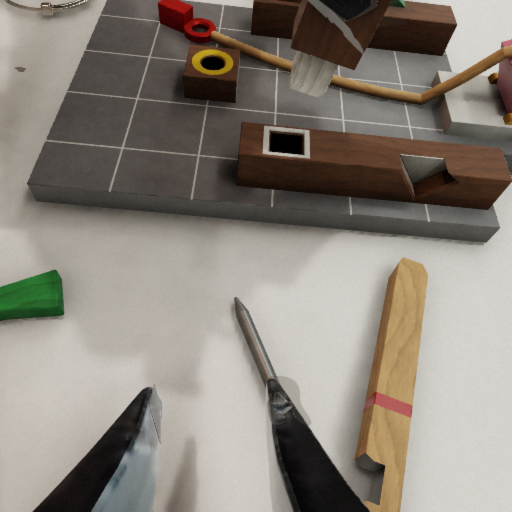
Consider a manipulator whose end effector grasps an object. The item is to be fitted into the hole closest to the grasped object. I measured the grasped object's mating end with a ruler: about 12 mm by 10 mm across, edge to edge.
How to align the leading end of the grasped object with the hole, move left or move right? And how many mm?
left, 2 mm
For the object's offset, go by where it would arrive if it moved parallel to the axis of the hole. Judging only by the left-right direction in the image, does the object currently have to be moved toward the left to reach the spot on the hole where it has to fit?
Yes
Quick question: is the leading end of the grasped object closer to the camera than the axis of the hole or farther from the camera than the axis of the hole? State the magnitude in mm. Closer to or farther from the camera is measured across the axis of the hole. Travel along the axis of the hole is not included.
closer, 3 mm
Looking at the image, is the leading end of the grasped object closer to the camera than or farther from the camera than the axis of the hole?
closer
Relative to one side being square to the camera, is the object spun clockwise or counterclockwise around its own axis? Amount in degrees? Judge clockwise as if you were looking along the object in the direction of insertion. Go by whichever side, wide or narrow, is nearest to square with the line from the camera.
counterclockwise, 10.8 degrees
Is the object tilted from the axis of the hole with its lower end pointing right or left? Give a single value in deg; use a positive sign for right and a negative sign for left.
-10.7
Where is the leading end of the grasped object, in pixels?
[304, 85]
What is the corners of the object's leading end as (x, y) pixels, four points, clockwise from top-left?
[290, 73], [320, 82], [319, 99], [288, 89]
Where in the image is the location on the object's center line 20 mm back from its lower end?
[329, 30]
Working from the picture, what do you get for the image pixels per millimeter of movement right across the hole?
2.6
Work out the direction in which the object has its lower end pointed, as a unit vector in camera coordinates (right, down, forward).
[-0.27, 0.50, 0.82]
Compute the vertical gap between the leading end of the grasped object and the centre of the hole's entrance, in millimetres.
28 mm
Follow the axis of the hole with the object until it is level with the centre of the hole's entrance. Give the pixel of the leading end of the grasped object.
[291, 148]
